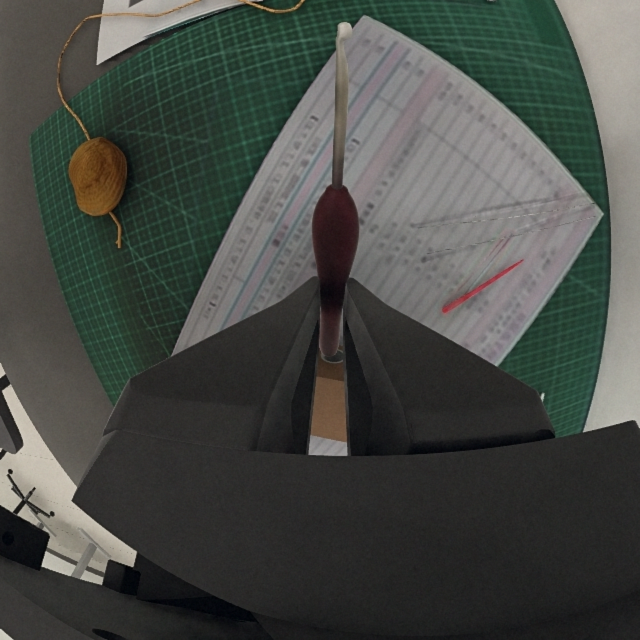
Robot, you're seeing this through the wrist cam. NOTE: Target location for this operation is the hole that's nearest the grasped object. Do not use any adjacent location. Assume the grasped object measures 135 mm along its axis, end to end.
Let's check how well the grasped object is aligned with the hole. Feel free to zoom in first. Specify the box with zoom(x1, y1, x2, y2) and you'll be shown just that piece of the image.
zoom(290, 300, 390, 400)
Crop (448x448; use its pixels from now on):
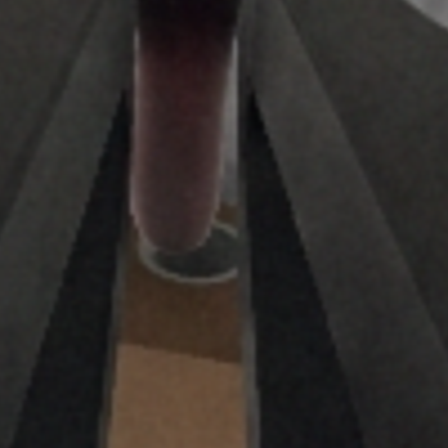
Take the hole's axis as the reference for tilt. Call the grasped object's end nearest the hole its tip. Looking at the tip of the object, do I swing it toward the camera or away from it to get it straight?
Toward
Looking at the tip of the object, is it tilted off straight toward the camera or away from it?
Away
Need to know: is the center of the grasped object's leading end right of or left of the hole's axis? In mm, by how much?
Left, 2.6 mm
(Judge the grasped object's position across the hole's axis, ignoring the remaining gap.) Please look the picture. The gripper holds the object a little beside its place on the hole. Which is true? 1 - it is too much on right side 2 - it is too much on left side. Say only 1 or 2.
2
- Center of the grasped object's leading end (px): [172, 234]
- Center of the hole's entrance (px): [195, 249]
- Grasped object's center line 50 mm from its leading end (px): [186, 7]
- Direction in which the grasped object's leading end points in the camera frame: [0.00, 0.44, 0.90]
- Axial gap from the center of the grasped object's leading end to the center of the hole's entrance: 2.3 mm
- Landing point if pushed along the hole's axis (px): [172, 249]
